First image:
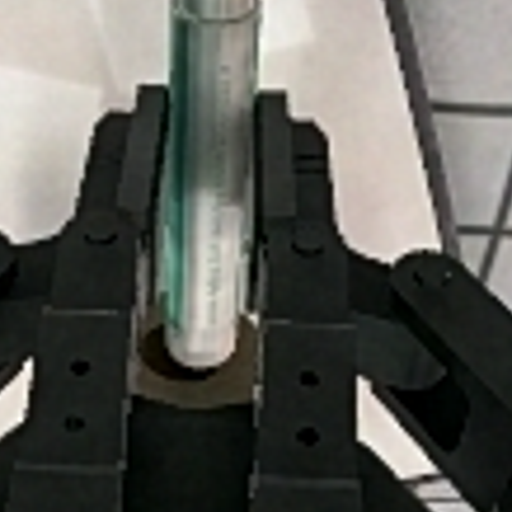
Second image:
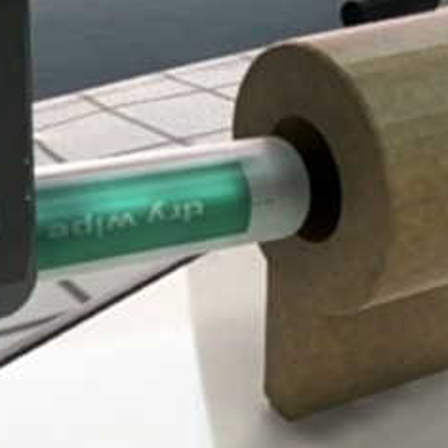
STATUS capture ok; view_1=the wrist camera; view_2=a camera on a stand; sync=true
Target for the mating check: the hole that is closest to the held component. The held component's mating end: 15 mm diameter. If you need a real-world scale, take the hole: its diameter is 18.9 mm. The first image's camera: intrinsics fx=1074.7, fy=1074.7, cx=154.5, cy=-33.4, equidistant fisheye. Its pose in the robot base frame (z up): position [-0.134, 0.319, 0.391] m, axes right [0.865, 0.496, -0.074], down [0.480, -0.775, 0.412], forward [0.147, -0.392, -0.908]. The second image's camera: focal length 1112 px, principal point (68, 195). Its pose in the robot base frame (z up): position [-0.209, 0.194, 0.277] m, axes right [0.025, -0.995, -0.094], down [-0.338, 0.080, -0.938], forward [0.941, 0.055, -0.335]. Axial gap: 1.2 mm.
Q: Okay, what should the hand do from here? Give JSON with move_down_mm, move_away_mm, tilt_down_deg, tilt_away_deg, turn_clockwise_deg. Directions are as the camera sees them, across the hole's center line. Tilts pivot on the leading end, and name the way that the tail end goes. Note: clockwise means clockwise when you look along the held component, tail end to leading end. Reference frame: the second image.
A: {"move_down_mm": -0.2, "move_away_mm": -4.1, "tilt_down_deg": 4, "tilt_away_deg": 7, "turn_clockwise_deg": 0}
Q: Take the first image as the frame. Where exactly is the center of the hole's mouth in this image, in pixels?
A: (182, 351)
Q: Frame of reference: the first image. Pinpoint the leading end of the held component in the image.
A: (200, 343)
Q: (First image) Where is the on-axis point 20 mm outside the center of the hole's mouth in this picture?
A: (192, 284)
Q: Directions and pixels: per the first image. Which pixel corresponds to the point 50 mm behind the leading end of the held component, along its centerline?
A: (208, 175)
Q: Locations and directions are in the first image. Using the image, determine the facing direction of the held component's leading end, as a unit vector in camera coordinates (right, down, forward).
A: [0.00, 0.86, 0.51]
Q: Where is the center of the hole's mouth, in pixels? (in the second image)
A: (302, 179)
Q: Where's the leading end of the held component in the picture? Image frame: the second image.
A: (281, 186)
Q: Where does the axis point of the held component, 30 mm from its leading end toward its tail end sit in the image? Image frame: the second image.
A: (104, 215)
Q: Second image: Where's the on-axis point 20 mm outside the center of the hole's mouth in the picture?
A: (180, 209)
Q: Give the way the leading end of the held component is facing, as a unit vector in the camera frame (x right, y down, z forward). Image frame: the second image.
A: [0.89, -0.13, 0.44]
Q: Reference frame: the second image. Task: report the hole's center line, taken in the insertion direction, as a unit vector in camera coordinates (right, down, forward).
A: [0.92, -0.21, 0.34]
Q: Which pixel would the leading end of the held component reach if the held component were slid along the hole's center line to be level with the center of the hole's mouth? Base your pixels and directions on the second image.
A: (288, 184)
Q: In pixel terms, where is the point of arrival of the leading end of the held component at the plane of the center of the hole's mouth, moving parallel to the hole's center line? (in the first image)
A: (199, 347)
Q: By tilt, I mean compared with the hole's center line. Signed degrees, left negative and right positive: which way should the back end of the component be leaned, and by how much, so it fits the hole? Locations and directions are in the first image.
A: +4°
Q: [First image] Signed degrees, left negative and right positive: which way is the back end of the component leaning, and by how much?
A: -4°
